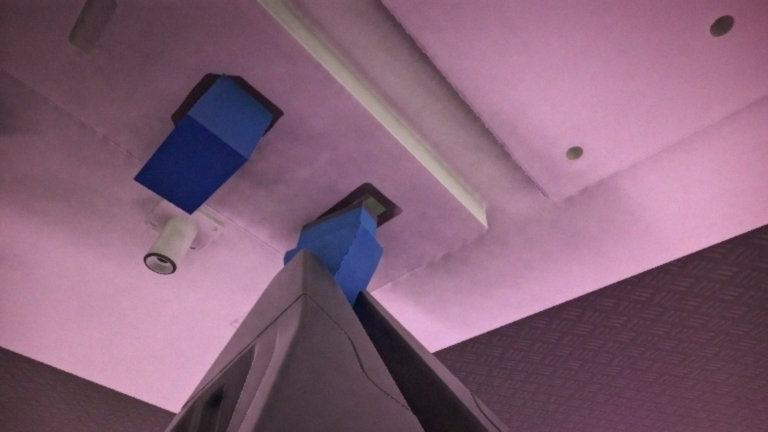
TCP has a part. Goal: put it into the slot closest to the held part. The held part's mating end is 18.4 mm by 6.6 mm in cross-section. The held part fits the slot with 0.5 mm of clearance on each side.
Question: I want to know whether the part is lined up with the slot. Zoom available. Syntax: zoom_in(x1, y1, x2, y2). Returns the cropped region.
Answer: zoom_in(240, 110, 420, 290)
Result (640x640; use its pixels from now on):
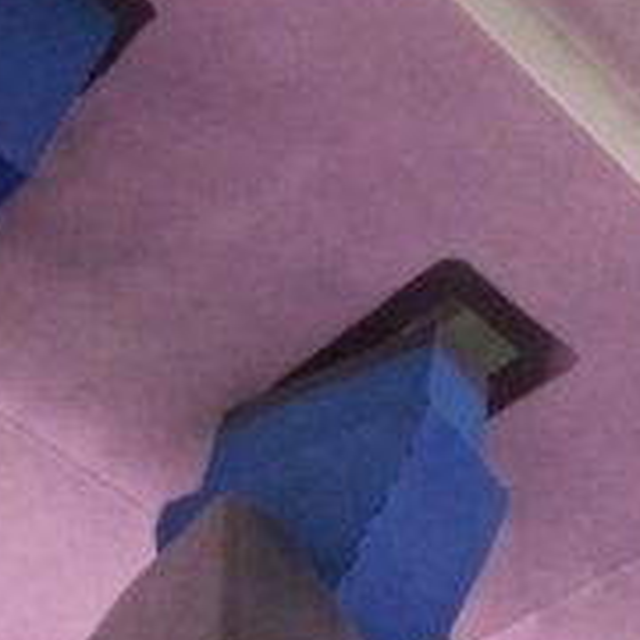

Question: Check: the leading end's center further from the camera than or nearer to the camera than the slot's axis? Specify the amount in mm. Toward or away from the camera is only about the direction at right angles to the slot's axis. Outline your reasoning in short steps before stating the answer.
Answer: Leading end at (353, 397), slot at (393, 393)
Gap along the axis ≈ 1.5 mm
Pushed straight in, it lands at (357, 383)
Its miss has a component of 3.0 px nearer to the camera
Scale that way ≈ 10.19 px/mm
Offset = 3.0 / 10.19 = 0.3 mm
=> 0.3 mm nearer

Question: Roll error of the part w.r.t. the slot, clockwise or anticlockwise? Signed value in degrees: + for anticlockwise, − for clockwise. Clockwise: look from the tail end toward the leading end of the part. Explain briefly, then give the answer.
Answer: Across its leading end, its midline runs from (250, 440) to (464, 352)
Matched to the slot, that would run from (269, 455) to (446, 334)
So it's rolled about 12° clockwise
=> -12
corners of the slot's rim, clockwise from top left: (264, 426), (453, 293), (529, 358), (339, 481)
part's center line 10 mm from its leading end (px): (331, 503)
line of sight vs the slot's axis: 44°
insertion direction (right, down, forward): [0.07, -0.67, 0.74]
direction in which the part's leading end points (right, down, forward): [0.06, -0.68, 0.73]
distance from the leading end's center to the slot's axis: 2.7 mm
